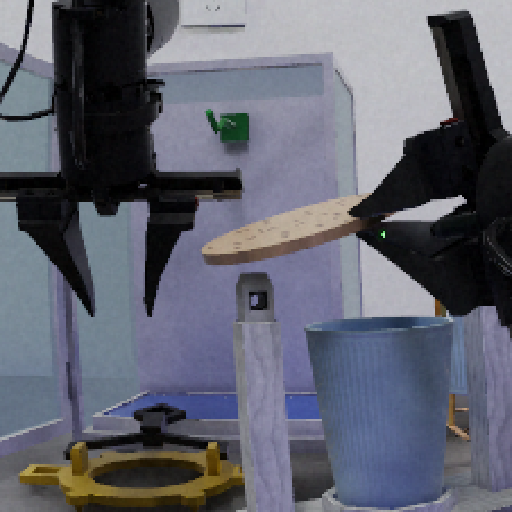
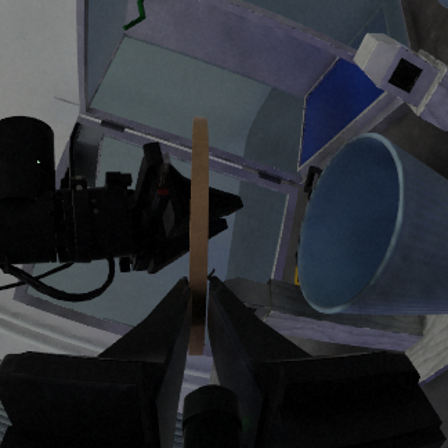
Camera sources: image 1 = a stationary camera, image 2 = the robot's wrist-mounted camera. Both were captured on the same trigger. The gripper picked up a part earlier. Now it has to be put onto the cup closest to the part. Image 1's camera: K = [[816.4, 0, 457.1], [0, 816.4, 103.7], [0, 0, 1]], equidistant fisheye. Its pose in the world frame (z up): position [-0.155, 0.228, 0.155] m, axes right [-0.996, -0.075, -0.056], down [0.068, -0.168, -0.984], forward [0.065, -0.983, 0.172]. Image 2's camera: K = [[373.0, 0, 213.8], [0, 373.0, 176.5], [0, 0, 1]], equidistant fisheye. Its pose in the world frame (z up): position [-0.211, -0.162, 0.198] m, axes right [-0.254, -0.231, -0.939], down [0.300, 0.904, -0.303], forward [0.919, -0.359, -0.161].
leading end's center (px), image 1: [303, 231]
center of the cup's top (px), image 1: [378, 323]
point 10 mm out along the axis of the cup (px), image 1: [377, 304]
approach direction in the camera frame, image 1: [0.06, 0.98, -0.17]
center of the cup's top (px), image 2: [340, 220]
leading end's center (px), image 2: [202, 236]
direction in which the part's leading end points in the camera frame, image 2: [1.00, 0.03, 0.06]
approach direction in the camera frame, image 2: [0.94, 0.30, 0.16]
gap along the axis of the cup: 51.6 mm
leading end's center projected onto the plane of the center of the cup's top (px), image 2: [298, 262]
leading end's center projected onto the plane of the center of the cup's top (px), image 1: [308, 327]

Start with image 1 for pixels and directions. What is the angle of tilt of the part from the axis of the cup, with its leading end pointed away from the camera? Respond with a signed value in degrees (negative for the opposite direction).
11

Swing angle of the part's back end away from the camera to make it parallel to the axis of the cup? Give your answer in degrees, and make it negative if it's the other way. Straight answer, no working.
11

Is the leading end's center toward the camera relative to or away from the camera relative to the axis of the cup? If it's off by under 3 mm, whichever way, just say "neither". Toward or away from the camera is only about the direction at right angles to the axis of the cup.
toward

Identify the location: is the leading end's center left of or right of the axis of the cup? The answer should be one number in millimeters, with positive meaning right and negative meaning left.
-38.2

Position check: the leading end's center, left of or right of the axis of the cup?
left

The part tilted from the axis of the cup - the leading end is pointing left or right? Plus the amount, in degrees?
right, 14°

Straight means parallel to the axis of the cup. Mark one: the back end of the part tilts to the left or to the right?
left
